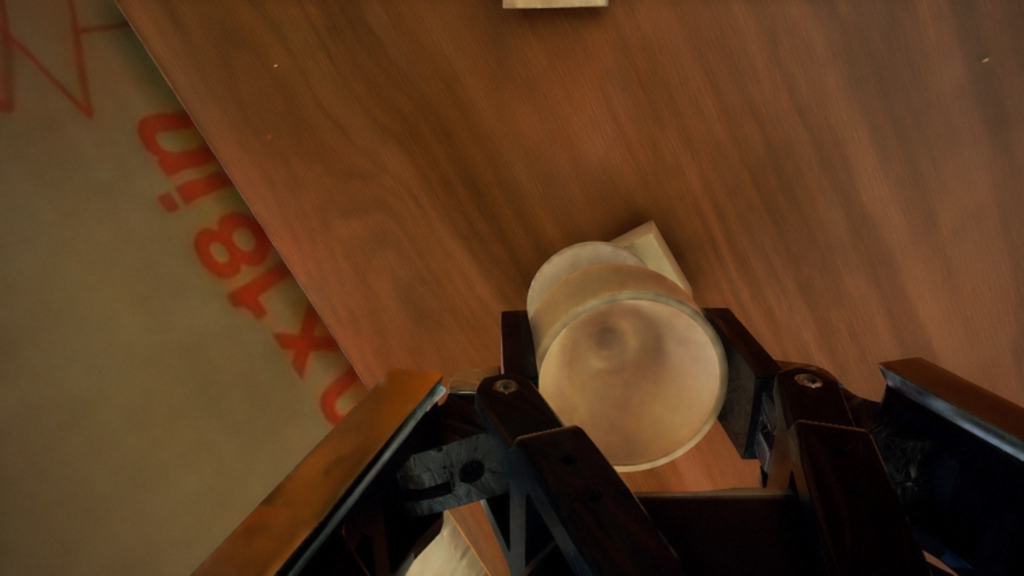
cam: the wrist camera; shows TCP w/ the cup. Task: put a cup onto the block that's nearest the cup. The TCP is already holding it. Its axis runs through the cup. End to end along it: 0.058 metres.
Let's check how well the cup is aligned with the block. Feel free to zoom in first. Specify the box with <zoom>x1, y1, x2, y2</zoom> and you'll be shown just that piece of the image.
<zoom>430, 180, 730, 480</zoom>
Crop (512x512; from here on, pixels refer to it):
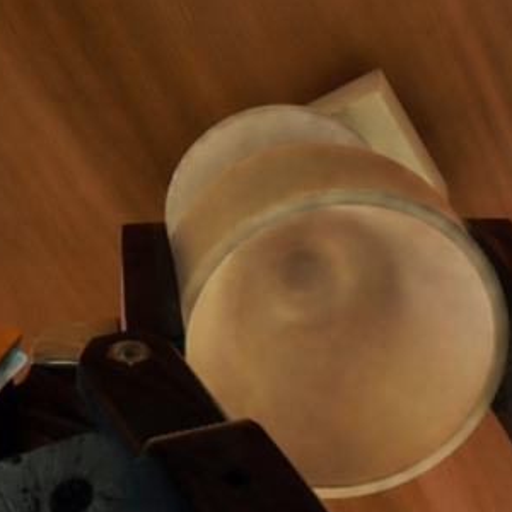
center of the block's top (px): (346, 187)
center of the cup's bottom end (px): (276, 211)
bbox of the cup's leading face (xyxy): [165, 103, 387, 313]
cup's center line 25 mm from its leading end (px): (299, 262)
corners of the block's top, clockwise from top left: (241, 158), (378, 88), (452, 217), (316, 279)
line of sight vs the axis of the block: 23.0 degrees
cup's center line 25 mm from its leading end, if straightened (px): (262, 273)
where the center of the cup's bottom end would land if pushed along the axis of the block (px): (280, 189)
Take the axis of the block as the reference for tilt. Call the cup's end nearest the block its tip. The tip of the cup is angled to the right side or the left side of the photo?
It is angled to the left side.
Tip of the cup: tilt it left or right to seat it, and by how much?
Right by 13.0°
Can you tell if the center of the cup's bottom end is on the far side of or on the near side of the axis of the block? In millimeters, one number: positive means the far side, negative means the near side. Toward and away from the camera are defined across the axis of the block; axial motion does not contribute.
2.3
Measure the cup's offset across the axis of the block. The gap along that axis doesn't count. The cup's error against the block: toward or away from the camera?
Away
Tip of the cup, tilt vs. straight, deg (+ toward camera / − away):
-6.3°
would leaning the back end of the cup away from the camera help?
yes
